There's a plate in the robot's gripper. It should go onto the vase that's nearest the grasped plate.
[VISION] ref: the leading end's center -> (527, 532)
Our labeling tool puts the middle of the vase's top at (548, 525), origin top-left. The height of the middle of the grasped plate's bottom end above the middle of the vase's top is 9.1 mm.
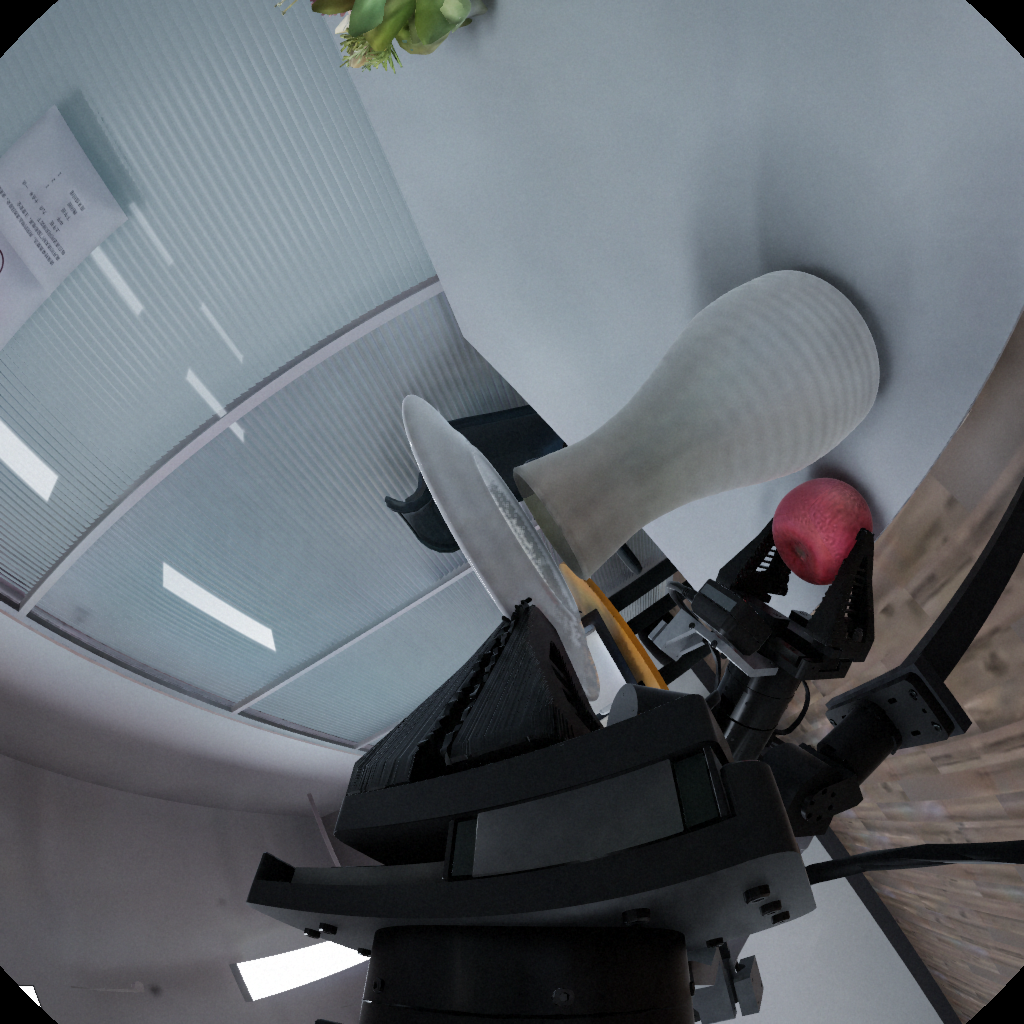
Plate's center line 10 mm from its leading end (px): (508, 543)
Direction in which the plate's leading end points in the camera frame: [0.84, -0.53, -0.11]
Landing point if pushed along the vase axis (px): (544, 520)
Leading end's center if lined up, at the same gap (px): (530, 536)
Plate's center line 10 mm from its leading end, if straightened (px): (508, 544)

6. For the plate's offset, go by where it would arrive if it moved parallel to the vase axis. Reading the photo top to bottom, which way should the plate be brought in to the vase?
Toward the bottom

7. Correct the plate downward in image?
Yes

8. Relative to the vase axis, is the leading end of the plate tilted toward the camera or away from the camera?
Toward

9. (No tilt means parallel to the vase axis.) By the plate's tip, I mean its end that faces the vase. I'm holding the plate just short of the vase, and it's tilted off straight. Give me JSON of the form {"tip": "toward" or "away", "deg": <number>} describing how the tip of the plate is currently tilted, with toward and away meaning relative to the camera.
{"tip": "toward", "deg": 10.5}

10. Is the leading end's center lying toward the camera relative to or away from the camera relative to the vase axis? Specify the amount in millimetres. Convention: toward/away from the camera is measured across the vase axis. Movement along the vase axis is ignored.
Hard to tell from this view: probably between 4.0 mm toward and 11.0 mm away. I'd look again from closer, or from another side.

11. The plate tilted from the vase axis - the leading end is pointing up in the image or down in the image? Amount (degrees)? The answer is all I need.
1.1° down
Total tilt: 10.5°
